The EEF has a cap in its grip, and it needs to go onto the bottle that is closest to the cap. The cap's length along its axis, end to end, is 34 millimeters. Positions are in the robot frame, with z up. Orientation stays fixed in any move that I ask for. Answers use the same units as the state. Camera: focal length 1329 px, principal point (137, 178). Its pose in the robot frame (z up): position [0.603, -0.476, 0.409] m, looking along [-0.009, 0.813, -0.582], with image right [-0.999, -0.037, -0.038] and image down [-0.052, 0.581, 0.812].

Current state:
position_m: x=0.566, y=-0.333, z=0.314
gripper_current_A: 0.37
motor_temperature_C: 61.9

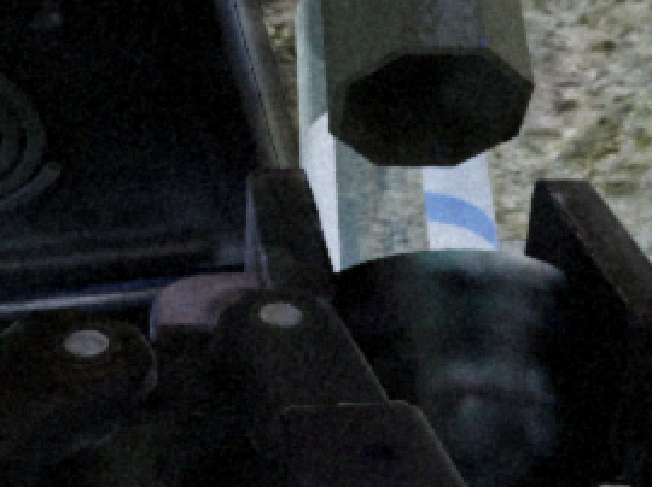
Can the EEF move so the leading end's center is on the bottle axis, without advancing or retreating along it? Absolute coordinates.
x=0.566, y=-0.339, z=0.314
